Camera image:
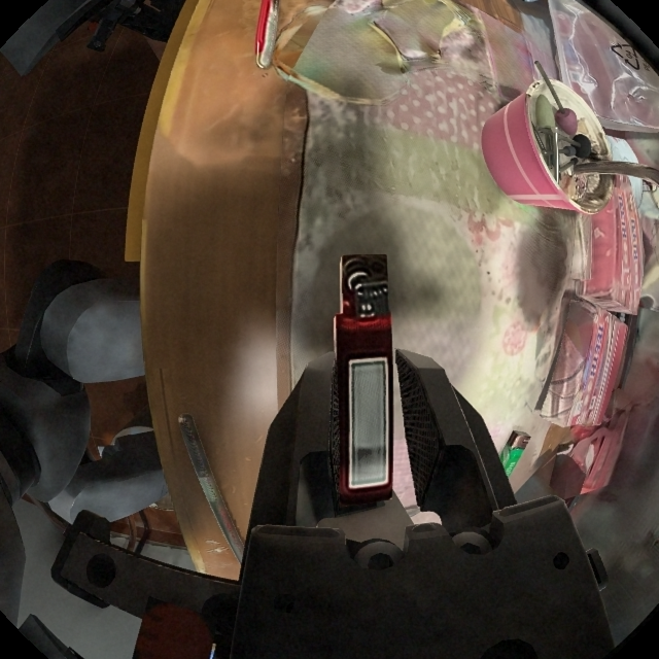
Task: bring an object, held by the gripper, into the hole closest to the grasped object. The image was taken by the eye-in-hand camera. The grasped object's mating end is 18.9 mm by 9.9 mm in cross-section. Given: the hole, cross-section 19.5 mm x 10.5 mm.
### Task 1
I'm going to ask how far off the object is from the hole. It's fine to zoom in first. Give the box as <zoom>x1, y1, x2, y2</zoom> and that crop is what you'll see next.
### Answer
<zoom>240, 330, 500, 590</zoom>
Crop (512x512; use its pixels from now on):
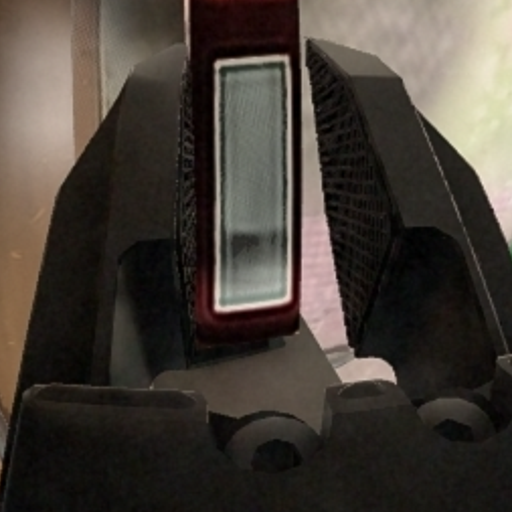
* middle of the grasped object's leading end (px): [243, 336]
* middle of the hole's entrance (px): [228, 340]
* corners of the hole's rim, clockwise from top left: [170, 332], [269, 310], [288, 346], [182, 371]
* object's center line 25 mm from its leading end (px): [242, 208]
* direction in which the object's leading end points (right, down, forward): [0.03, 0.99, -0.12]
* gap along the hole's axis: 1.4 mm
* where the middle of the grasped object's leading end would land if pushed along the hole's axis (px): [243, 341]

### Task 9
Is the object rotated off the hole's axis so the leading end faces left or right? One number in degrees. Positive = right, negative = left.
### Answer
-1

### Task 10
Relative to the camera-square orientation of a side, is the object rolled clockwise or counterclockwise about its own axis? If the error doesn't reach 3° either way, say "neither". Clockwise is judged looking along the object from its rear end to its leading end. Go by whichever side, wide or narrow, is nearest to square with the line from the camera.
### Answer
counterclockwise

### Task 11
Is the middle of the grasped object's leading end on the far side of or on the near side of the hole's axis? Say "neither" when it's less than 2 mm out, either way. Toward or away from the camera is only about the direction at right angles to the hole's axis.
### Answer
neither

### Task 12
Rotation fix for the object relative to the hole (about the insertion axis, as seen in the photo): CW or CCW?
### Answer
CCW

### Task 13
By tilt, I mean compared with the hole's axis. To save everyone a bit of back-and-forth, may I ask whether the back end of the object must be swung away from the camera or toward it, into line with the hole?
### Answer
Toward

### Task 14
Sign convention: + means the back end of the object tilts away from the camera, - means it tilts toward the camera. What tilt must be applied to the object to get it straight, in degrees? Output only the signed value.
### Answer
-20

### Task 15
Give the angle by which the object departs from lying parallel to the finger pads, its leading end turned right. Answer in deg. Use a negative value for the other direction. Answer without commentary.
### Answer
0

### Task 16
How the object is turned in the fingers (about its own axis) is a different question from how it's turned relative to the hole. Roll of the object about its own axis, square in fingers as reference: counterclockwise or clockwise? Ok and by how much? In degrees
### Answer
counterclockwise, 7°
